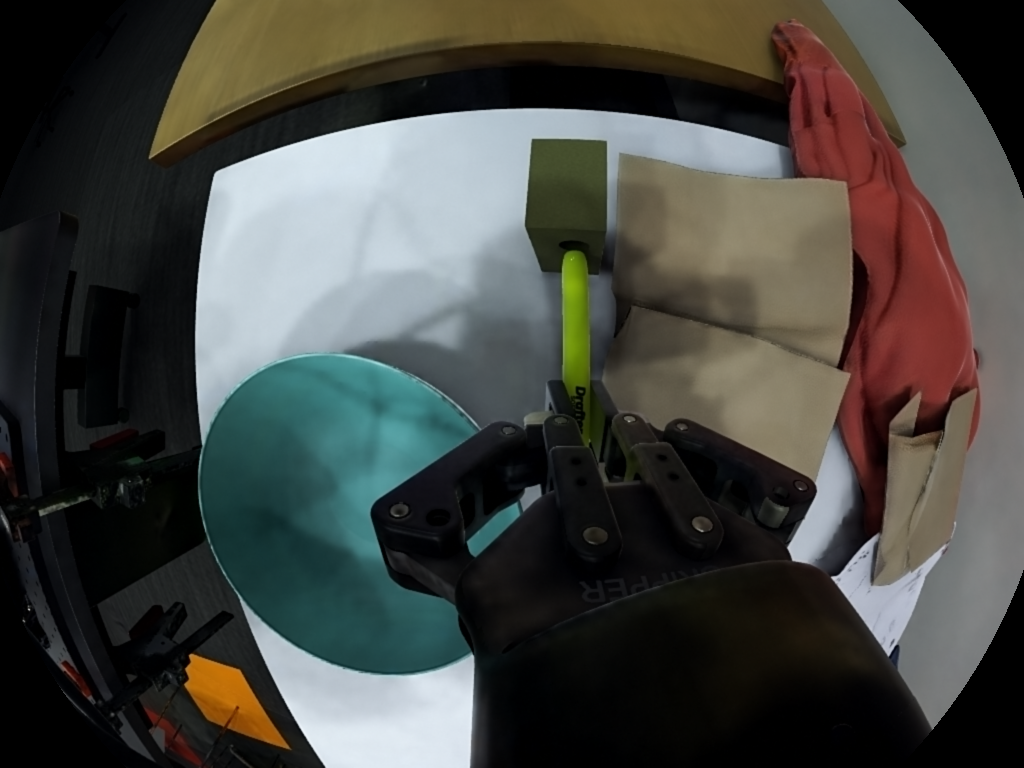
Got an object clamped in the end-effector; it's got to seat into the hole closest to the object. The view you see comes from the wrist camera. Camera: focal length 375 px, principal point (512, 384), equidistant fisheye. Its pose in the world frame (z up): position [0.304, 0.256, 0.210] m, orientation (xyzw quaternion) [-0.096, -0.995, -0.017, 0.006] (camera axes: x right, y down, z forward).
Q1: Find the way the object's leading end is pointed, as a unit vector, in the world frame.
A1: [-0.19, -0.98, -0.03]
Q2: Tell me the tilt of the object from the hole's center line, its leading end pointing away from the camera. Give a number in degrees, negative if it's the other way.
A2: 1
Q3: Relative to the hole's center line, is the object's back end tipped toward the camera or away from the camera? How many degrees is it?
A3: 1° toward
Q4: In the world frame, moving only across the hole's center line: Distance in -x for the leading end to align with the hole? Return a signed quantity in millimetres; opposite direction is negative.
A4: -1
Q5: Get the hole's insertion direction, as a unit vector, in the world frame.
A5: [-0.27, -0.96, 0.00]
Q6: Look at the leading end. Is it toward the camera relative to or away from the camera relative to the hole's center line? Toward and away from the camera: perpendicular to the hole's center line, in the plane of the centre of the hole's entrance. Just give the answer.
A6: away
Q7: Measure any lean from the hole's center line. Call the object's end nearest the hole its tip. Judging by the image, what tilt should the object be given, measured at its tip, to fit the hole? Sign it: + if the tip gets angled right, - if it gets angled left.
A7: 5°
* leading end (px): (574, 252)
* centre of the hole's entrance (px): (574, 245)
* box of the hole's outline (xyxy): [558, 240, 589, 250]
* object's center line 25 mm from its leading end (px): (576, 305)
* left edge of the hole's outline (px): (558, 244)
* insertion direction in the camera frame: [0.08, -1.00, -0.03]
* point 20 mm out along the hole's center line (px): (571, 288)
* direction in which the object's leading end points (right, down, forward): [0.00, -1.00, 0.00]
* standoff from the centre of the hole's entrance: 2 mm
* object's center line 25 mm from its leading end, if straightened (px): (571, 305)
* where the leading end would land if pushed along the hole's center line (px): (574, 249)
